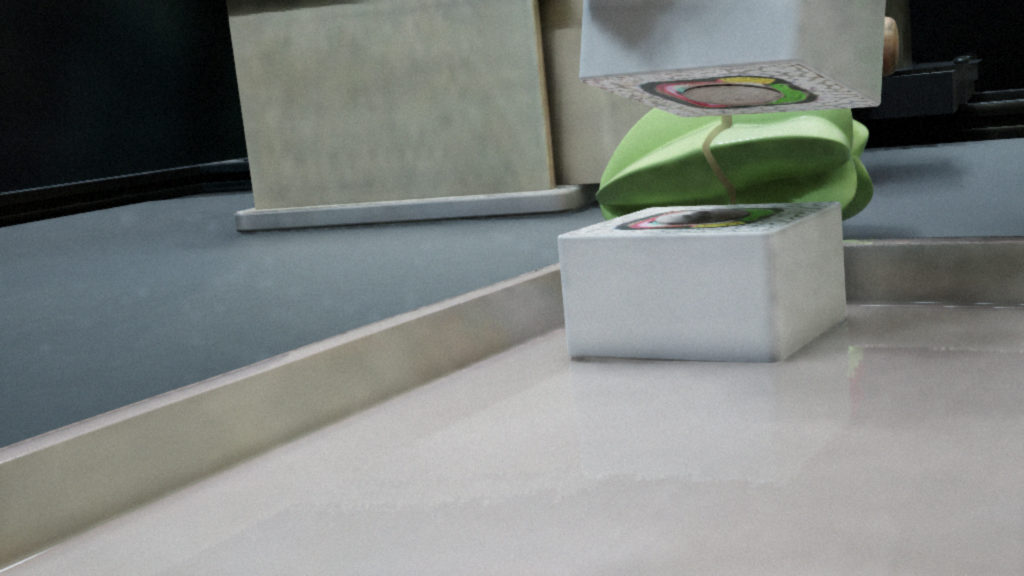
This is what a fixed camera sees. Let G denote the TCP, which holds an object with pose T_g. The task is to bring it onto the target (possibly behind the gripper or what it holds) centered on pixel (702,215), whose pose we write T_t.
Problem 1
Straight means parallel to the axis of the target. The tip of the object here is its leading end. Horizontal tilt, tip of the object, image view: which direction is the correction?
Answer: Right

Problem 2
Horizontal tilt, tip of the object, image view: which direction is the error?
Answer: Left

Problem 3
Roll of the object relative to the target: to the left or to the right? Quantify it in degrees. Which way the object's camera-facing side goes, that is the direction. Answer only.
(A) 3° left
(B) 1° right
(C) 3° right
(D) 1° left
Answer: A

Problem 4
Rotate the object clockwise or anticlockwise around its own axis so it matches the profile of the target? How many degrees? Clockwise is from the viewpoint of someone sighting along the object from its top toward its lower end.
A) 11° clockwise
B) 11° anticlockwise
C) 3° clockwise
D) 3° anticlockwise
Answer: D

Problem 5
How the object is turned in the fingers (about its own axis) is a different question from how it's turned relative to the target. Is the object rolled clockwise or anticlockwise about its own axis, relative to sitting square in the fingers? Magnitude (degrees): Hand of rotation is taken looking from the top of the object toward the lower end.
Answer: anticlockwise, 6°

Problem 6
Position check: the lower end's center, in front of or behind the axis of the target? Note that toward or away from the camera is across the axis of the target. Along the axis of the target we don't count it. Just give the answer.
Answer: in front

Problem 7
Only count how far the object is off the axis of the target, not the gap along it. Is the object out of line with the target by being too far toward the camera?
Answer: Yes

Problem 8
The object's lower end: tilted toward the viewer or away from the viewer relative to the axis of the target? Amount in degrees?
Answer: toward, 12°

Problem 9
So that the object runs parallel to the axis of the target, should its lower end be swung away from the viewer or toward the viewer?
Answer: away

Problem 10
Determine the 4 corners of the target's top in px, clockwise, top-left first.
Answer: (551, 233), (648, 204), (845, 197), (770, 228)

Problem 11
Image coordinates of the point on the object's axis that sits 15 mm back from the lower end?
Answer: (736, 5)

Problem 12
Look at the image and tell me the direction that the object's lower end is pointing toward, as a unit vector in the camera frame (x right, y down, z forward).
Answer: [-0.06, 1.00, -0.02]

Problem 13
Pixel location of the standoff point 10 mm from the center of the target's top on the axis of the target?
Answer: (697, 155)

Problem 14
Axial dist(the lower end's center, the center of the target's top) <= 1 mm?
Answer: no

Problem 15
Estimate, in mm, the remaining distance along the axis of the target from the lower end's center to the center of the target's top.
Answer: 19.2 mm

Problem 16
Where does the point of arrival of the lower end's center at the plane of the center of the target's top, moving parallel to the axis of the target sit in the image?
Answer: (739, 213)

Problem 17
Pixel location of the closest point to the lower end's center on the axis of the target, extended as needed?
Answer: (694, 100)

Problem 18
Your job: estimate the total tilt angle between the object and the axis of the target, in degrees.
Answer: 14°
